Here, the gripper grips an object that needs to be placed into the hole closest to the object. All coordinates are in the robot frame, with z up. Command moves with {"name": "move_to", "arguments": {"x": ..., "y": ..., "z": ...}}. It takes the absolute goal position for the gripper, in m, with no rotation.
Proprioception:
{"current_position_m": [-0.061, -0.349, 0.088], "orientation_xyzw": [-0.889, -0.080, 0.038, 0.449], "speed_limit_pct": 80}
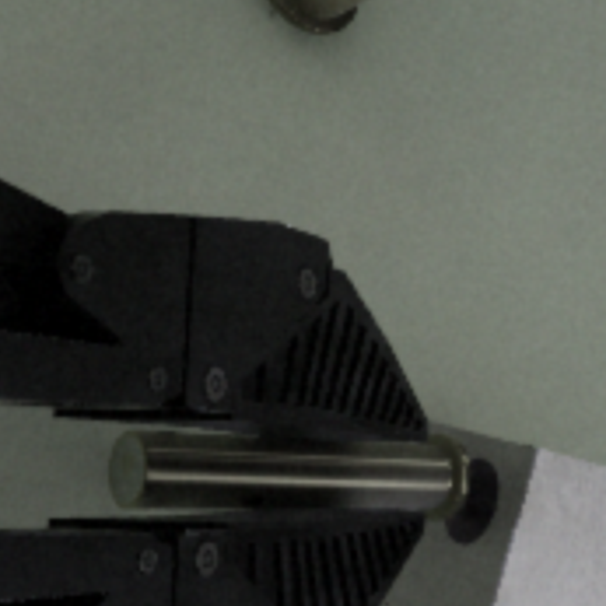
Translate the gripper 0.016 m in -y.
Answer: {"name": "move_to", "arguments": {"x": -0.061, "y": -0.365, "z": 0.088}}
